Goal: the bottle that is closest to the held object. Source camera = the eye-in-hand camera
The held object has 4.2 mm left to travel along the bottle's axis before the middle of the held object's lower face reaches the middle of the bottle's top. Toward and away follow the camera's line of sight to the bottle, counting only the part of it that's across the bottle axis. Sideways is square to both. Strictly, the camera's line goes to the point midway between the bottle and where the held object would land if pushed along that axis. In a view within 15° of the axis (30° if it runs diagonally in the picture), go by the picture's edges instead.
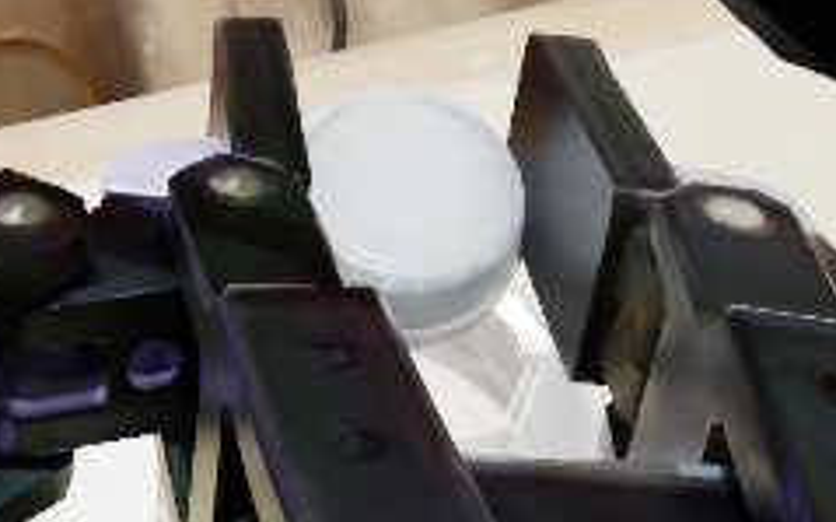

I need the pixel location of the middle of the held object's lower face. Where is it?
(384, 233)

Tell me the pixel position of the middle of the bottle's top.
(432, 351)

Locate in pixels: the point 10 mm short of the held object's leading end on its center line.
(400, 186)

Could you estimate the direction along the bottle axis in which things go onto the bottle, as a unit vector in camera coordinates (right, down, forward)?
[0.07, 0.46, 0.89]

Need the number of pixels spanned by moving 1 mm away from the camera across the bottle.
8.4

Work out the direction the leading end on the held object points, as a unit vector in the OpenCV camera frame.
[-0.01, 0.56, 0.83]

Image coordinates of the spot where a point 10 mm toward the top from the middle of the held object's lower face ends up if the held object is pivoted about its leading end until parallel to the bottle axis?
(395, 196)

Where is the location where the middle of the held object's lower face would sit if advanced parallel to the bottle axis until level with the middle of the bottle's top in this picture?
(380, 247)

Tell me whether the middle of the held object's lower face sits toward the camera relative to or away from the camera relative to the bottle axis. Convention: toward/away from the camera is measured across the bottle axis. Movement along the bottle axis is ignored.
away

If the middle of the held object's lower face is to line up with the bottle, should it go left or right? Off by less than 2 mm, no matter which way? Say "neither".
right

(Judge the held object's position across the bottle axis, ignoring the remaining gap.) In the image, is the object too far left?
Yes

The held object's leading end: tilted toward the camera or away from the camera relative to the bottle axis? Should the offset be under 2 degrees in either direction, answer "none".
toward

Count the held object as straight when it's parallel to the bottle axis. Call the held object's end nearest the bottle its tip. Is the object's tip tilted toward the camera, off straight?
Yes.
